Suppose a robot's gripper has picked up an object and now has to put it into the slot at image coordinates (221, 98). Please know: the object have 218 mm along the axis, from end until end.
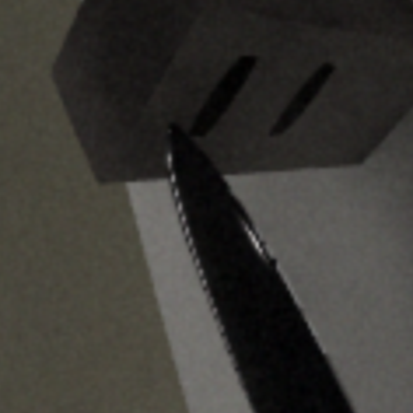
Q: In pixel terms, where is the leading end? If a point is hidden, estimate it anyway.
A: (168, 128)
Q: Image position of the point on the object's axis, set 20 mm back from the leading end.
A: (213, 223)
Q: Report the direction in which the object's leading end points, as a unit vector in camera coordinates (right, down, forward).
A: [-0.35, -0.74, 0.57]
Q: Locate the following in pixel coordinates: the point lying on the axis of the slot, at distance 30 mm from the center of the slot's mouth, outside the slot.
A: (303, 229)
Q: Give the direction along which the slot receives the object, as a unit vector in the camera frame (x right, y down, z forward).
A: [-0.41, -0.75, 0.52]
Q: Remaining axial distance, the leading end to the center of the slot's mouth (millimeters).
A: 5.2 mm
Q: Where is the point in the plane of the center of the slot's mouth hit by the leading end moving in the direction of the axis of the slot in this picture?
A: (156, 106)
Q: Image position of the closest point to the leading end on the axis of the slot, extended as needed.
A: (234, 118)
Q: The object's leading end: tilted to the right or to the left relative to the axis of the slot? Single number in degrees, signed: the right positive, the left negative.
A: 2.6
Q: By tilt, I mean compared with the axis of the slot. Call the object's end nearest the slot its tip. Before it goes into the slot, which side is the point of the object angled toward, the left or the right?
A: It's angled toward the right.
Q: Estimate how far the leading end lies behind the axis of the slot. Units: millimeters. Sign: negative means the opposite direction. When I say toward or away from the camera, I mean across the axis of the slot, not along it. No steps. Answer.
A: -8.2
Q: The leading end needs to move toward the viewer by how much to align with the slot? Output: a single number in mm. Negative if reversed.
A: -8.2
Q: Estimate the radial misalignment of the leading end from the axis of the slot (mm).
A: 13.6 mm
